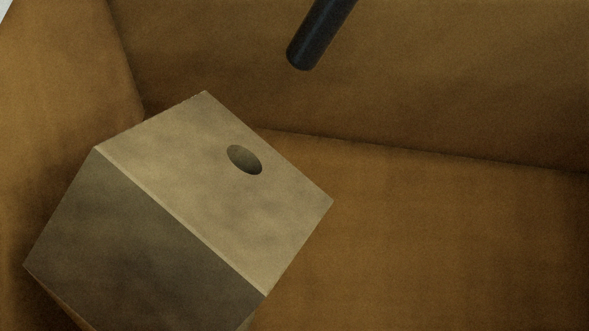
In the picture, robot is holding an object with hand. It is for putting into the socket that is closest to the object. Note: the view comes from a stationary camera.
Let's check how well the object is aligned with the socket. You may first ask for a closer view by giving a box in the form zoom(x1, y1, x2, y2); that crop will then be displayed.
zoom(150, 20, 390, 260)
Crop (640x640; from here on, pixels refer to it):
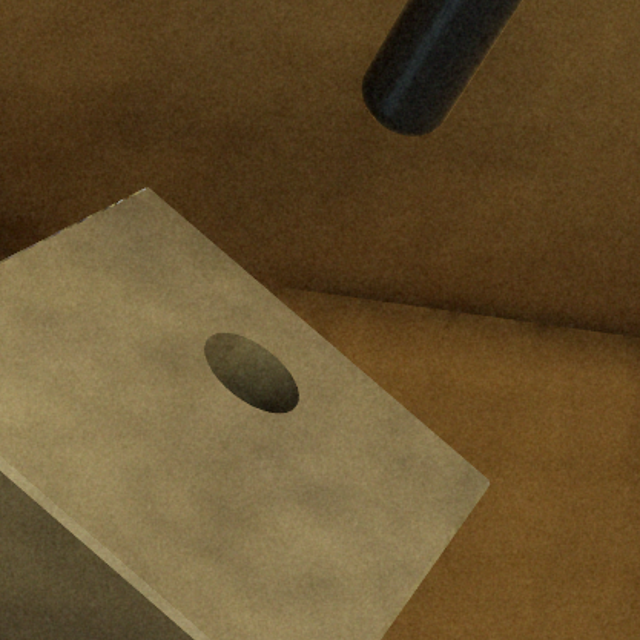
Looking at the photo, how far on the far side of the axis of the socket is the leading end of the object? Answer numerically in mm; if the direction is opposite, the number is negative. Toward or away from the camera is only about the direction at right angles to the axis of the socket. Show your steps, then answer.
Leading end at (393, 114), socket at (252, 372)
Gap along the axis ≈ 33.0 mm
Pushed straight in, it lands at (233, 328)
Its miss has a component of 24.0 px away from the camera
Scale that way ≈ 4.3 px/mm
Offset = 24.0 / 4.3 = 5.6 mm
So: 5.6
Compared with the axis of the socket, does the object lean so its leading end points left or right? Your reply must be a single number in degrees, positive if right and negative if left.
4
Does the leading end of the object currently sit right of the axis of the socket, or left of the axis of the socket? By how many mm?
left, 4.8 mm
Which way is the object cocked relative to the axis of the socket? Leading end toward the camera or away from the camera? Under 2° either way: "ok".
away
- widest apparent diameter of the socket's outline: 112 px
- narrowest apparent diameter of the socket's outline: 56 px
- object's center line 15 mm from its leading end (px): (457, 10)
